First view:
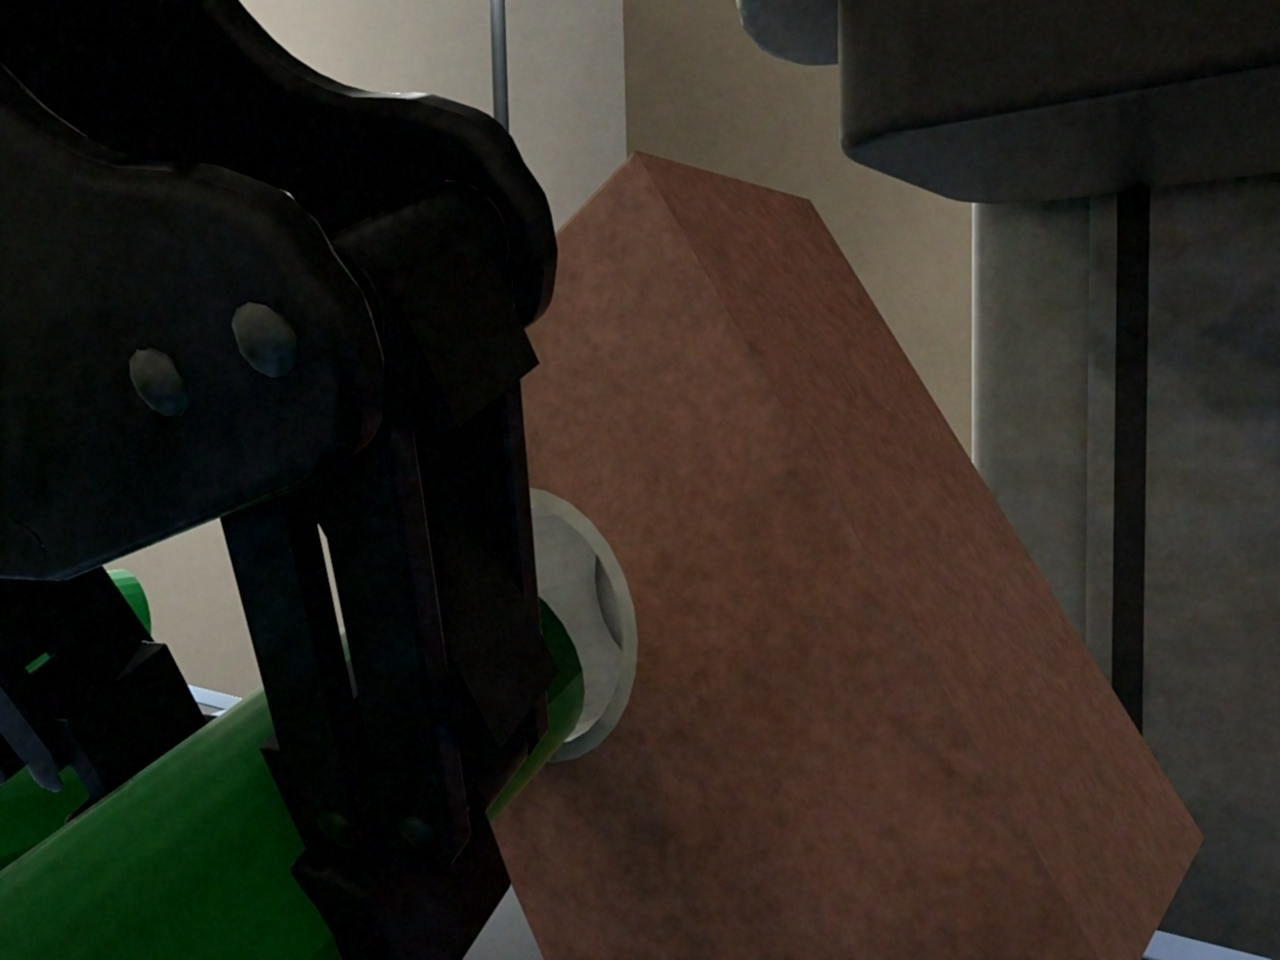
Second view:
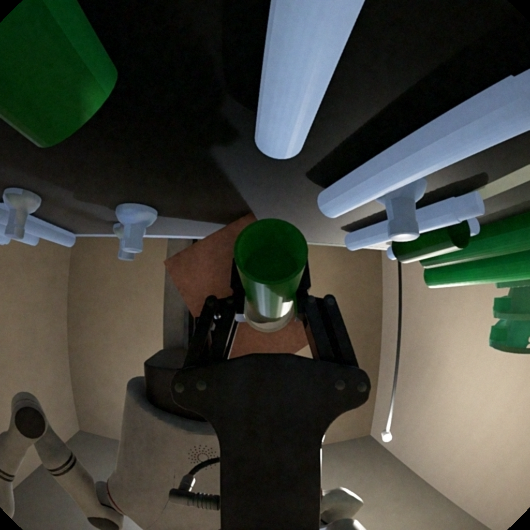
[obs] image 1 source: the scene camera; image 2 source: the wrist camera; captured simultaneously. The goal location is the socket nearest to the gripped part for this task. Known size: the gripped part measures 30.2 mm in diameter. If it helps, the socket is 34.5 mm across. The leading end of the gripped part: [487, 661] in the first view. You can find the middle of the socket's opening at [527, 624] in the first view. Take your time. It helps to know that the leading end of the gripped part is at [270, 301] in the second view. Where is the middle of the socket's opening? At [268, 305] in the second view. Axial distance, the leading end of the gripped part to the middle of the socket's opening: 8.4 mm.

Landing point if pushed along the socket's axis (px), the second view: [268, 300]
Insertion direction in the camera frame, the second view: [-0.15, 0.12, 0.98]

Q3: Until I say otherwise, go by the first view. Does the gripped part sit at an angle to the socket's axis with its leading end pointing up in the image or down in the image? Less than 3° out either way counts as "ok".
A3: Up

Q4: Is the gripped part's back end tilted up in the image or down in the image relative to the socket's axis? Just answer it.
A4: Down
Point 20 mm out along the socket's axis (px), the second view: [273, 306]

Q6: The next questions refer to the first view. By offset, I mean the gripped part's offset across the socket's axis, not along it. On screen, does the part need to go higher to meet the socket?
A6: Yes
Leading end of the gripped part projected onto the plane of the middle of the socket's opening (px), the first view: [529, 648]
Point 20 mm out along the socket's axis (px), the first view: [419, 653]
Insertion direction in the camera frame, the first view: [0.60, -0.08, 0.79]

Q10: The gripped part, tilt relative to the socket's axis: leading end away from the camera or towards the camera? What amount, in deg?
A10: Away, 4.5°

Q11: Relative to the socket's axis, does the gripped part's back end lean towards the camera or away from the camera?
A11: Towards
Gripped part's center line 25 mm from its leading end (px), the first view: [369, 767]
